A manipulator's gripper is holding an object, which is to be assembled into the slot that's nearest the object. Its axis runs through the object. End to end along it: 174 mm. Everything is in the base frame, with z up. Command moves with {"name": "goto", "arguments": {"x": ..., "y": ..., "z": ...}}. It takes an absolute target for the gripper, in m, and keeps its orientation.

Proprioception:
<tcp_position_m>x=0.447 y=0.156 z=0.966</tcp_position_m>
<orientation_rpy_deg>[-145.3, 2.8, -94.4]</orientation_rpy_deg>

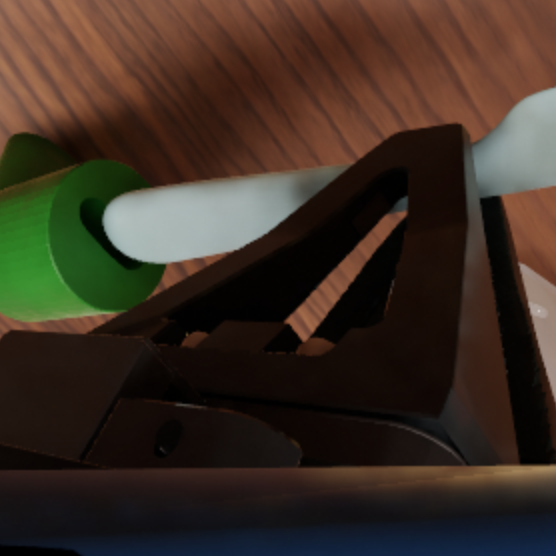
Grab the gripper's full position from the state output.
x=0.447 y=0.156 z=0.966
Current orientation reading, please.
[-145.3, 2.8, -94.4]
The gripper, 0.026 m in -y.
{"name": "goto", "arguments": {"x": 0.447, "y": 0.130, "z": 0.966}}
